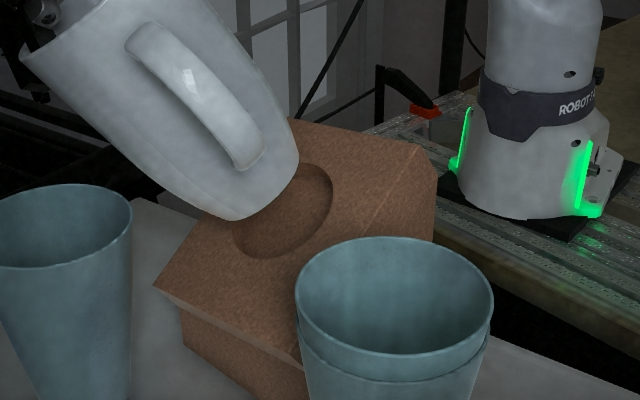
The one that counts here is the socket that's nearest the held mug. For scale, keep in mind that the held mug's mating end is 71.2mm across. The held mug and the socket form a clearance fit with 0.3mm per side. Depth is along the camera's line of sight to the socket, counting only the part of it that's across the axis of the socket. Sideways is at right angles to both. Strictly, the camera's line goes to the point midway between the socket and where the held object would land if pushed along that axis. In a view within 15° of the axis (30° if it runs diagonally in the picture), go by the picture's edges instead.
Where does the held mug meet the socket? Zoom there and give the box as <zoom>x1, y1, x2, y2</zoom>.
<zoom>40, 0, 420, 380</zoom>
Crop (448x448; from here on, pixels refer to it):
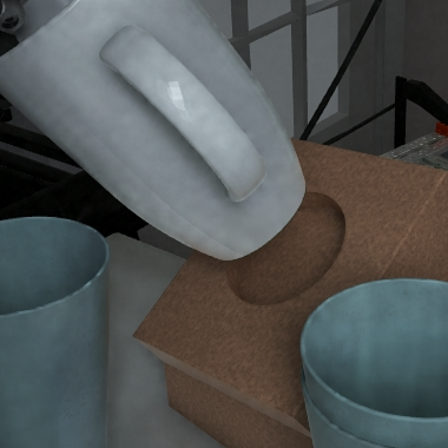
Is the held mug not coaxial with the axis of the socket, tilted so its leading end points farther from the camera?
no
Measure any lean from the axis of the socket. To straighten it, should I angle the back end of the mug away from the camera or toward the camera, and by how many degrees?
Toward the camera, 13 degrees
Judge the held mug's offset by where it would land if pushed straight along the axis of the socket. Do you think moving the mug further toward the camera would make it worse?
No
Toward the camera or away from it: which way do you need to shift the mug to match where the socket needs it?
Toward
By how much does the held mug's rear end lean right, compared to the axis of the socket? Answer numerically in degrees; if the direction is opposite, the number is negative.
-1
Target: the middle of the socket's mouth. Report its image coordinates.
(284, 246)
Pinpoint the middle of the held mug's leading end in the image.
(259, 216)
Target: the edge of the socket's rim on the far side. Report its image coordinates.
(256, 214)
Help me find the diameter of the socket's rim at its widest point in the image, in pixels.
137 px
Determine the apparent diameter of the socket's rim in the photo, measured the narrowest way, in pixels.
91 px
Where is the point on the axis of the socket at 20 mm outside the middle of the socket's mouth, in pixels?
(265, 224)
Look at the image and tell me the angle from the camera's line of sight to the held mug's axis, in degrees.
64°
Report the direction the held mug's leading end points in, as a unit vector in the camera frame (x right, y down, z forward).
[0.57, 0.66, 0.50]
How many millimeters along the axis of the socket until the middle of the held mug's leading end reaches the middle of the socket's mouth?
17.5 mm
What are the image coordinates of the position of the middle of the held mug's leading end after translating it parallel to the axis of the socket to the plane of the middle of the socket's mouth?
(275, 235)
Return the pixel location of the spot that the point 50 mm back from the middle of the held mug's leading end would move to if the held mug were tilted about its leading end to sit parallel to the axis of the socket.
(205, 156)
